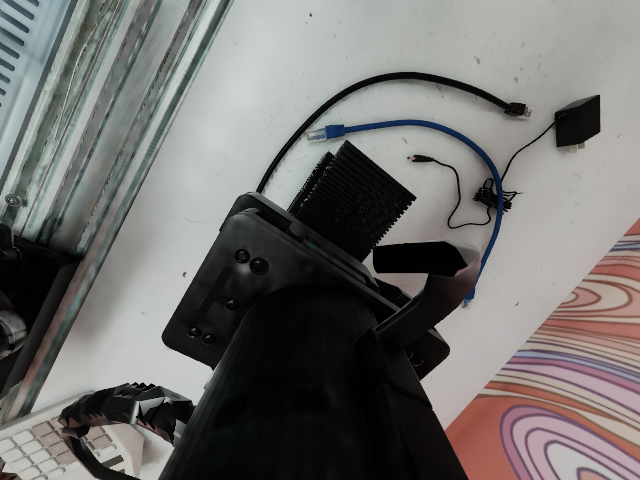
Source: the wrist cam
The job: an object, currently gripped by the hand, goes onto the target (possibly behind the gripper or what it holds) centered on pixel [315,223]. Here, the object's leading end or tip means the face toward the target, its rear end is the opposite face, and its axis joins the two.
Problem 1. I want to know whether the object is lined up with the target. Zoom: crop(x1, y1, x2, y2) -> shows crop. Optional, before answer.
crop(160, 100, 440, 380)
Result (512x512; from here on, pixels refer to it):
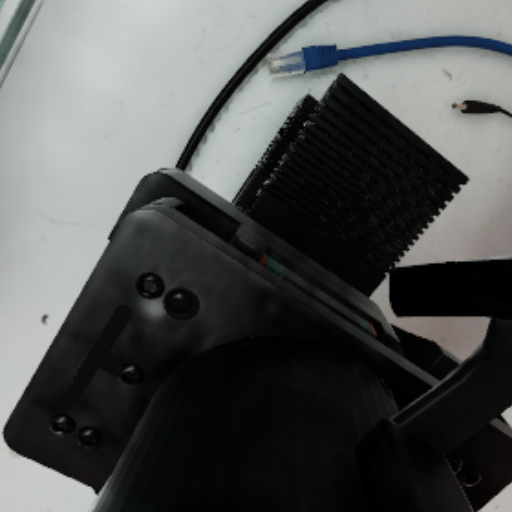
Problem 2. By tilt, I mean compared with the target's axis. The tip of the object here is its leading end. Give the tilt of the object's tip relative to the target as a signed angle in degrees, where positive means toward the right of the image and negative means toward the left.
+10°
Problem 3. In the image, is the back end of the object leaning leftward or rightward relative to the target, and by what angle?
Leftward, 10°
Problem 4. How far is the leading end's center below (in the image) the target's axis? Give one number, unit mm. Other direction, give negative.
+4.0
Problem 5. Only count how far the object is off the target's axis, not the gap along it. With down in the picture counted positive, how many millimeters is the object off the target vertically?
4.0 mm
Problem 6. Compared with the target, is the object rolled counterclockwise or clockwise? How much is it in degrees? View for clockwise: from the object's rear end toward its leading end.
0°
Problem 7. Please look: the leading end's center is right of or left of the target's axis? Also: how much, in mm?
left, 0.1 mm
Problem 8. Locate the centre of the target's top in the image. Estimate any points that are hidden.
(284, 226)
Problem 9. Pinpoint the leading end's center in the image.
(299, 250)
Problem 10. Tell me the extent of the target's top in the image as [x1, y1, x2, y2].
[175, 91, 392, 339]
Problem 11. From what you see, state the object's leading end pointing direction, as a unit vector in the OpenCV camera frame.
[-0.02, -0.31, 0.95]
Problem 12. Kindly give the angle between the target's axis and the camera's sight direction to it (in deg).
15°
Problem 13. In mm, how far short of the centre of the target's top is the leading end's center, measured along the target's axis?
Unclear from nearly end-on: about 26 to 49 mm. A side view would settle it.
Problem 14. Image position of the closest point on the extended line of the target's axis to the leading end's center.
(299, 243)
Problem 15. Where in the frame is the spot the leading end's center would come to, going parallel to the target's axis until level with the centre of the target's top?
(284, 232)
